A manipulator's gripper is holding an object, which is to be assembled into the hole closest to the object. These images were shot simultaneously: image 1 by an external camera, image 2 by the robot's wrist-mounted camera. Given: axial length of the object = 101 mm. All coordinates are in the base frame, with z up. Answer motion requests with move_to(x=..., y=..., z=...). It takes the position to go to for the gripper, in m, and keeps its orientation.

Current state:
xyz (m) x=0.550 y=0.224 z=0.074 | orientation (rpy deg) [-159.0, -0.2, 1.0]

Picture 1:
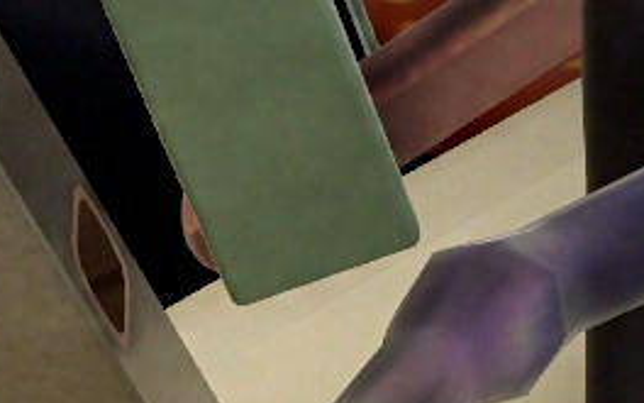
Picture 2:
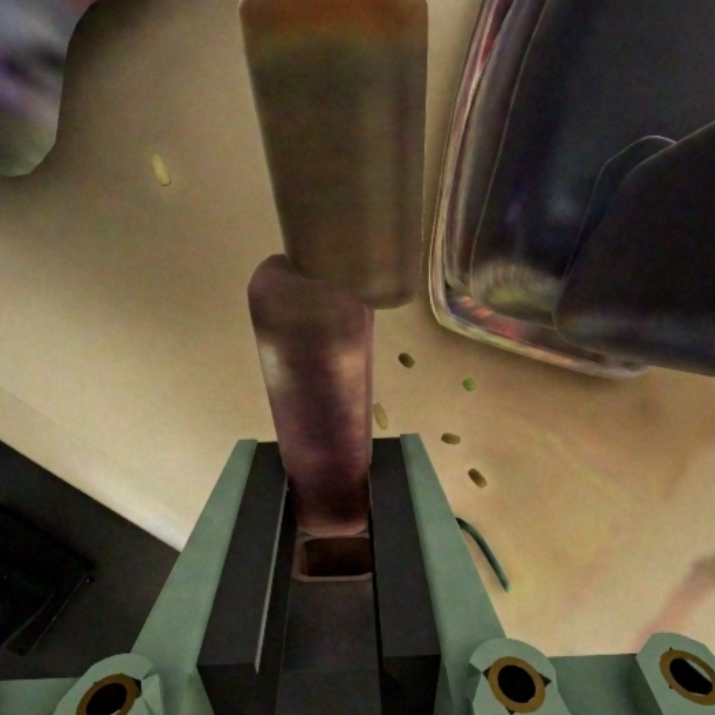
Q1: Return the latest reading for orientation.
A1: [-159.0, -0.2, 1.0]
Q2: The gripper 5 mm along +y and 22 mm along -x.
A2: move_to(x=0.528, y=0.229, z=0.074)
